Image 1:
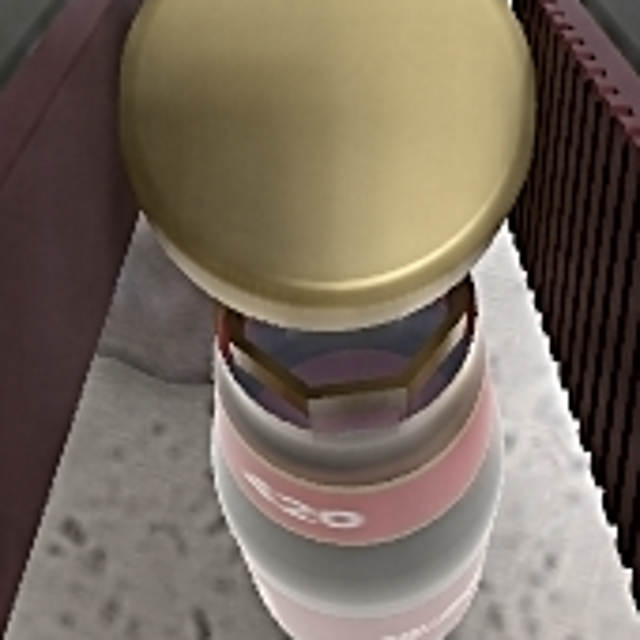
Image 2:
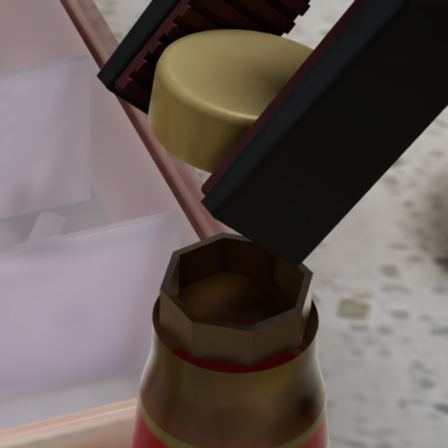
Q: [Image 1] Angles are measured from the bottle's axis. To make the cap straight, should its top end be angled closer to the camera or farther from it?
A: It should be angled farther from the camera.
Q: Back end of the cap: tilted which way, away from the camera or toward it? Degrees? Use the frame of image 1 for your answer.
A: Toward the camera, 10°
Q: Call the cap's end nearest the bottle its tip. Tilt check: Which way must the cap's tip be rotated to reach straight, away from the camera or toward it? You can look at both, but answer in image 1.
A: The tip must be rotated 10° toward the camera.
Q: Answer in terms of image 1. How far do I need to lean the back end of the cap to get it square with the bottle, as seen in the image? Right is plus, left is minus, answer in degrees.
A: -3°
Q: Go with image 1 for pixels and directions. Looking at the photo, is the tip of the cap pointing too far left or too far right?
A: It's pointing too far left.
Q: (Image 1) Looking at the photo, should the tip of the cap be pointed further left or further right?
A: It should be pointed further right.
